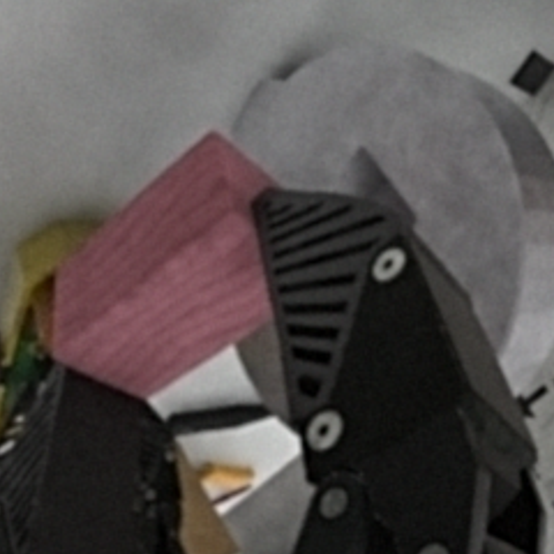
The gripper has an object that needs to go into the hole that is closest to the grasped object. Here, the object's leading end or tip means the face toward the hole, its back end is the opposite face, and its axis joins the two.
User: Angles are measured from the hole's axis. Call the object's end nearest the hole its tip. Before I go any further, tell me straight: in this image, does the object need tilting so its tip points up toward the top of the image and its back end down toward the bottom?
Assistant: Yes
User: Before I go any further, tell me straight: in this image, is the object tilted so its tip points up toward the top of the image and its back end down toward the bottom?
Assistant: No
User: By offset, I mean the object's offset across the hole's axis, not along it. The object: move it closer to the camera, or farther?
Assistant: Farther
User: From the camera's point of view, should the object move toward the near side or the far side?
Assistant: Toward the far side.
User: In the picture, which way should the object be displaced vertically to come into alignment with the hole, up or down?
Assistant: Up
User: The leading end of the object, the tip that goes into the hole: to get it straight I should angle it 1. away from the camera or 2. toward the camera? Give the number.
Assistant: 2
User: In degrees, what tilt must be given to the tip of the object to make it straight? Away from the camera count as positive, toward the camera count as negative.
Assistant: -8°
